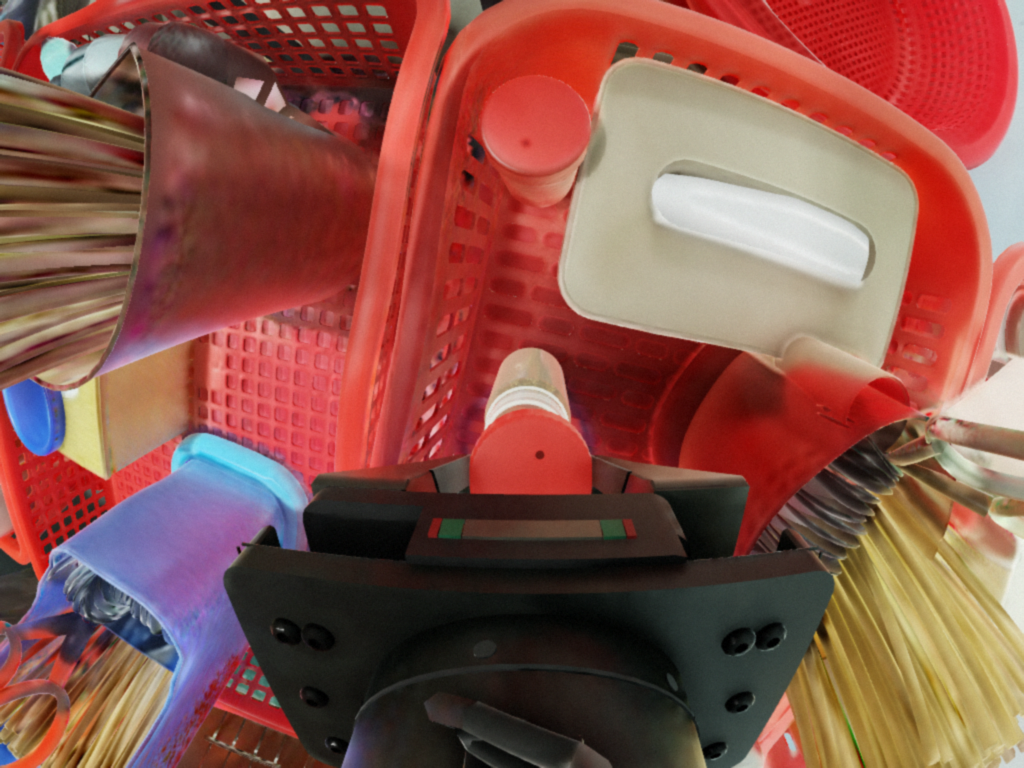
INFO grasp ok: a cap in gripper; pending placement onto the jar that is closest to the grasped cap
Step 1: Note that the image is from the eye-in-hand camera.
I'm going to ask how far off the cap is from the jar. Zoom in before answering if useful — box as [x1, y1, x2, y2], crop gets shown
[420, 360, 610, 550]
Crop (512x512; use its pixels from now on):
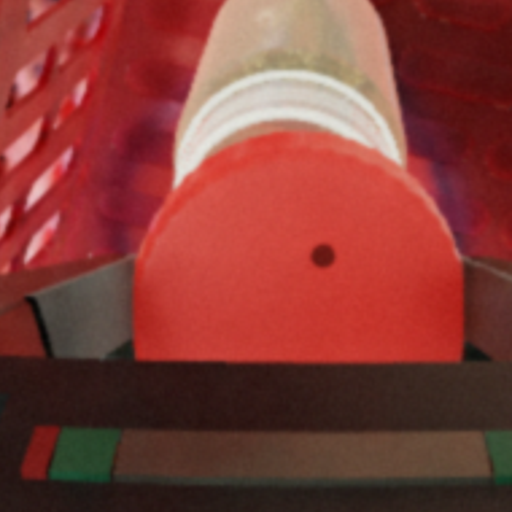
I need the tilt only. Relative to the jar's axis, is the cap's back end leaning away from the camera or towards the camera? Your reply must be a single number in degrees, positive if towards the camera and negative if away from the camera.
13
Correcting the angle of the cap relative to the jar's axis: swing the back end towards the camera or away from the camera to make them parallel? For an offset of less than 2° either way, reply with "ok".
away
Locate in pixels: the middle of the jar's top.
(285, 216)
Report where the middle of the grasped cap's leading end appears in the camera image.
(298, 289)
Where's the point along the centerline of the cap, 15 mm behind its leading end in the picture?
(298, 316)
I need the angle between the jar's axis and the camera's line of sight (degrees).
22°
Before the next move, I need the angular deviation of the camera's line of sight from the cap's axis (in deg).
13°
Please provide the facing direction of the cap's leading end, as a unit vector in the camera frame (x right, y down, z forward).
[0.04, -0.05, 1.00]
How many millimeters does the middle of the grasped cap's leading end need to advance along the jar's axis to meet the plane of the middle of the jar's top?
26.7 mm
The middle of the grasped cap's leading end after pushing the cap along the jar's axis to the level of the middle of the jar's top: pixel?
(302, 214)
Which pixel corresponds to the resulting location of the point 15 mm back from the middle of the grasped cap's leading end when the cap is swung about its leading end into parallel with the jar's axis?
(296, 341)
